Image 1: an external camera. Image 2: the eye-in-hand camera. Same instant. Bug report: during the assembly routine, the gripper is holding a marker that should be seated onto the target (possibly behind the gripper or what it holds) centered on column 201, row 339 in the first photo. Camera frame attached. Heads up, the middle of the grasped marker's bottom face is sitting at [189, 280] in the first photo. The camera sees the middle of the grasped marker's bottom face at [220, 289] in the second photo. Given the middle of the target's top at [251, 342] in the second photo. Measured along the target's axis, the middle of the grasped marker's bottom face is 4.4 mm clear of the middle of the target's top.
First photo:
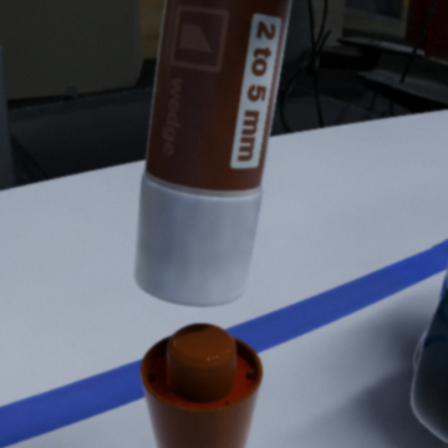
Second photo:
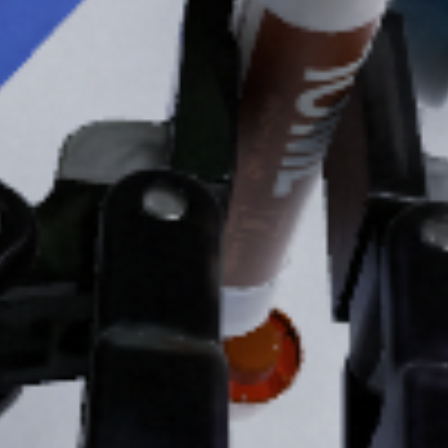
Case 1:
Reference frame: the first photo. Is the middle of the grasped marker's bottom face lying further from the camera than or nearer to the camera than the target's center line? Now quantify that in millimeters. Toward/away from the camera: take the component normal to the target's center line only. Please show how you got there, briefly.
The first photo: lower end at [189, 280], target at [201, 339]
The second photo: lower end at [220, 289], target at [251, 342]
Let g be the gap along the axis, d the offset away from the first photo's camera, and s the offset to the right in the first photo
s ≈ -1.8 mm
In the first photo it looks 9.4 mm out along the axis: 0.78 g + 0.63 d + 0.01 s = 9.4
In the second photo it looks -8.0 mm across the axis (right is positive): -0.71 d + 0.7 s = -8.0
Solving: g = 4.4 mm, d = 9.5 mm
=> Further, 9.5 mm
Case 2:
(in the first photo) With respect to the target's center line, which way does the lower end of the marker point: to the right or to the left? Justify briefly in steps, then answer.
Lower end at [189, 280]
30 mm back along its center line: [215, 88]
If it were straight, that would be at [190, 91]
The difference has a component of 25.4 px to the right
At about 7.26 px/mm, that's 25.4 / 7.26 = 3.5 mm
Its top leans asin(3.5 / 30) = 7° that way, so its lower end points to the left
=> Left
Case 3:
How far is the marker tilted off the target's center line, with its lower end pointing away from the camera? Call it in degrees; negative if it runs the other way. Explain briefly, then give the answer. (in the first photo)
If it were straight, the marker would be seen about 57° from end-on
It's seen about 64° from end-on
Its top leans 64 - 57 = 7° further from the camera, so its lower end points nearer to the camera
=> -7
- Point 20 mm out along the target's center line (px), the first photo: [203, 218]
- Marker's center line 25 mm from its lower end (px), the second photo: [244, 213]
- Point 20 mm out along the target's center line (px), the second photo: [265, 308]
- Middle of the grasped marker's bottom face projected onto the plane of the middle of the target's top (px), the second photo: [218, 297]
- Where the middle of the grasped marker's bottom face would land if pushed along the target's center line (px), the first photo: [189, 303]
